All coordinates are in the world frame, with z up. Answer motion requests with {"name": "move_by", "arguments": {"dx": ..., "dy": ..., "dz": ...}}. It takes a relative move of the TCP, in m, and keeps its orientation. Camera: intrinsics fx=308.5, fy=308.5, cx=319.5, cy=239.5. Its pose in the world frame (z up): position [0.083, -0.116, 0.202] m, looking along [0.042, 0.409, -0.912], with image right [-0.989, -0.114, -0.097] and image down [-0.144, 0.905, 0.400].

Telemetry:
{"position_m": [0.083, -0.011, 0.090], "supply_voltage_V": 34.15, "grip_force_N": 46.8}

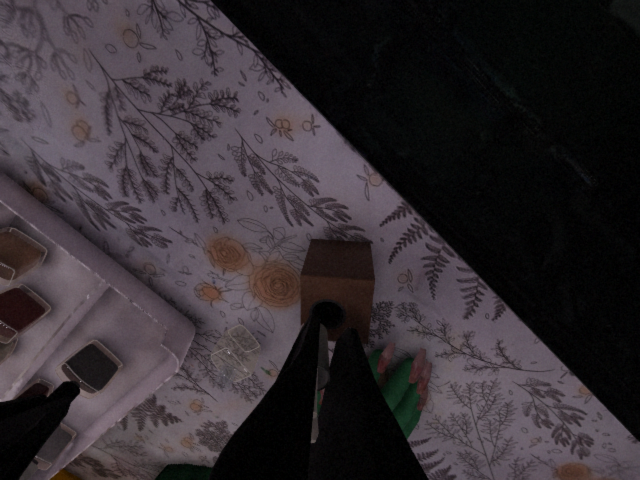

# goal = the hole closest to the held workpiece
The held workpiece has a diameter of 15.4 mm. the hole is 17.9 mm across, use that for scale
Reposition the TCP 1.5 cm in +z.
{"name": "move_by", "arguments": {"dx": 0.000, "dy": 0.000, "dz": 0.015}}
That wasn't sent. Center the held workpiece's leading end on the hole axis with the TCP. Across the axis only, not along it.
{"name": "move_by", "arguments": {"dx": -0.007, "dy": -0.001, "dz": 0.000}}
